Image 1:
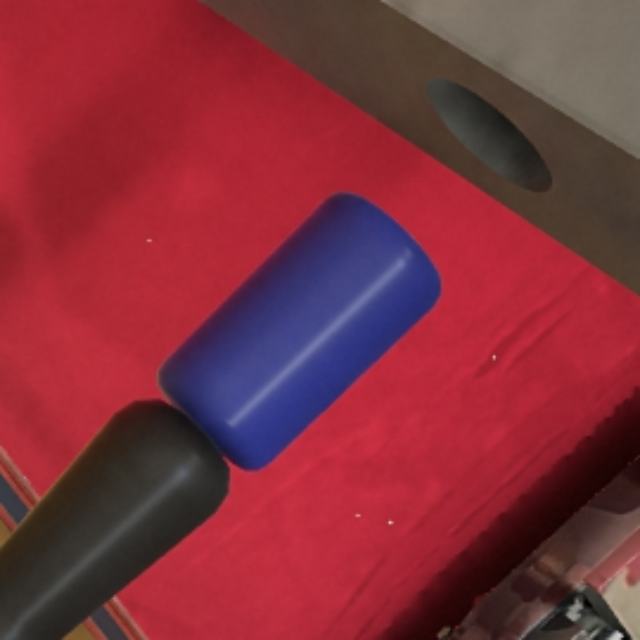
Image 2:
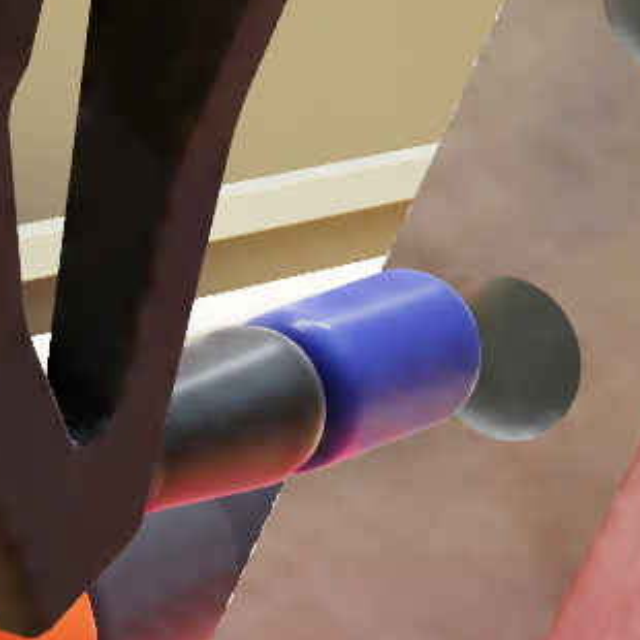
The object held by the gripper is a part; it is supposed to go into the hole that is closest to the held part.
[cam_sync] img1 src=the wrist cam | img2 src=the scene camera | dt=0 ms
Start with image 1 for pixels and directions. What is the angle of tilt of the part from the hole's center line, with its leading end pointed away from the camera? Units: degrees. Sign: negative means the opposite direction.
0
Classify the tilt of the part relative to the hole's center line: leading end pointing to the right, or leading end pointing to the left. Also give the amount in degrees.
Right, 1°
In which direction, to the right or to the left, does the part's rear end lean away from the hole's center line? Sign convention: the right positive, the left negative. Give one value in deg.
-1
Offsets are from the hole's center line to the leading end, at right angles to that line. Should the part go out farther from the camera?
Yes
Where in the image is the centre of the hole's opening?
(488, 136)
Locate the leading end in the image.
(394, 236)
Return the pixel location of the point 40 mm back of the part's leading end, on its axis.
(71, 558)
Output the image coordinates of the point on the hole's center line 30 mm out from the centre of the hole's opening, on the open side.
(248, 382)
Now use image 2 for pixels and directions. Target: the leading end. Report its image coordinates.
(417, 345)
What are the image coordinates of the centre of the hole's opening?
(505, 358)
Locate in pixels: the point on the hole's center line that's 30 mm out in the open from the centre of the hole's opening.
(339, 423)
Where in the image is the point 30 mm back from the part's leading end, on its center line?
(234, 411)
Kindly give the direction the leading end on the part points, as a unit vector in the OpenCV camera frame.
[0.48, -0.15, 0.86]
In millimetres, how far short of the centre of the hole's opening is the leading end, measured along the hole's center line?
12.6 mm
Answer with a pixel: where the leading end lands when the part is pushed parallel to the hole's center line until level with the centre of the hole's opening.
(485, 320)
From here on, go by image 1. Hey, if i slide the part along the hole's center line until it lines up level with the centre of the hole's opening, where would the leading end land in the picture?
(499, 128)
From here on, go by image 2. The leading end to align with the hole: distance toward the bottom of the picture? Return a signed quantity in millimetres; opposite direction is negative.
3.7
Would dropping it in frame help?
Yes
